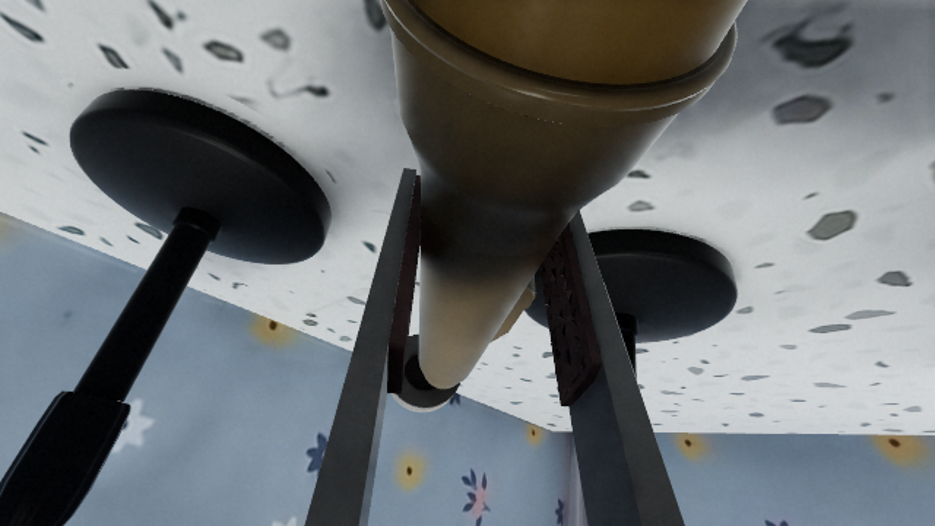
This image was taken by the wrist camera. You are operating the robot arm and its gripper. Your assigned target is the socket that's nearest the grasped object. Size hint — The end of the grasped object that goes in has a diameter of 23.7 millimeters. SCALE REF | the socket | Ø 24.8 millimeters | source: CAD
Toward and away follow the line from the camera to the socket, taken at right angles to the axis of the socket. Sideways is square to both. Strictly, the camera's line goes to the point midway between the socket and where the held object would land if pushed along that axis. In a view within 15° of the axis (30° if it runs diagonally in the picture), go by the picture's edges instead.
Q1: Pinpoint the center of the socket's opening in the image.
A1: [425, 369]
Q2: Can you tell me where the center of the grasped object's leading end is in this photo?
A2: [443, 369]
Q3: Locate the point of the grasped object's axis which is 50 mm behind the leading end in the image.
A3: [452, 339]
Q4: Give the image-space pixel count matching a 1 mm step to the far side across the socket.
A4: 1.7
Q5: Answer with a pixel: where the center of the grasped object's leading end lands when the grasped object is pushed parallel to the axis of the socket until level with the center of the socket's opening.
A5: [440, 374]
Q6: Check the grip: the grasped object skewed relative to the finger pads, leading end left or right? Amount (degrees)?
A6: 0°
